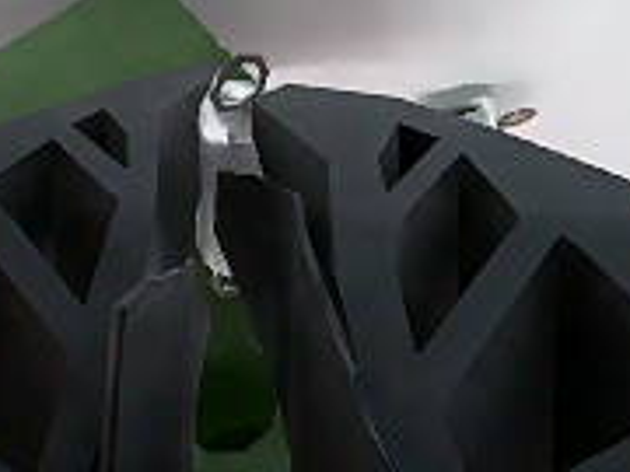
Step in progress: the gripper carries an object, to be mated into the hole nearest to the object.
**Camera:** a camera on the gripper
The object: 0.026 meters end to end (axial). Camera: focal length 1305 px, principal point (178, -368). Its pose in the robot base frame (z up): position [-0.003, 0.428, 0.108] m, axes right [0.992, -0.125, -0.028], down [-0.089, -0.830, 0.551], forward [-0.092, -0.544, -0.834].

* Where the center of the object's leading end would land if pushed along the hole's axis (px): (242, 307)
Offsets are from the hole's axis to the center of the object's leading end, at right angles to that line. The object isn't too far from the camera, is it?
Yes, it is.
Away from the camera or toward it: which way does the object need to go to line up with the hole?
toward
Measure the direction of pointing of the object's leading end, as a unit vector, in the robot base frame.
[-0.10, -0.97, 0.22]
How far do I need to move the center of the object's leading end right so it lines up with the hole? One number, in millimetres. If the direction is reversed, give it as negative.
-3
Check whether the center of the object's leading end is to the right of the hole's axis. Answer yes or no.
Yes
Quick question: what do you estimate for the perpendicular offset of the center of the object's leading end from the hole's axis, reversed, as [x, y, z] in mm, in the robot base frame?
[-1.6, 0.0, 7.5]
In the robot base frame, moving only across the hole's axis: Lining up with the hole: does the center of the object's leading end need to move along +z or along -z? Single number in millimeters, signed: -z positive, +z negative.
-7
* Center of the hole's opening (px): (224, 394)
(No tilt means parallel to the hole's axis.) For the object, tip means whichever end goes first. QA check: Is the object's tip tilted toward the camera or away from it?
The tip is tilted 11° toward the camera.
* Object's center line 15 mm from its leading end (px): (239, 162)
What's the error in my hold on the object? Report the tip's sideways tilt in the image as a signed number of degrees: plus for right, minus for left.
-8°
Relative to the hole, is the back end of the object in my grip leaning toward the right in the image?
Yes
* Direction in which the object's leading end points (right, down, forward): [0.02, 0.93, 0.36]
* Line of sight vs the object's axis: 42°
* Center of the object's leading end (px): (239, 294)
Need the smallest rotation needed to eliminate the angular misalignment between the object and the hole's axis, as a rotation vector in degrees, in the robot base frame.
[12, 0, 6]
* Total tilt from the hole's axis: 14°
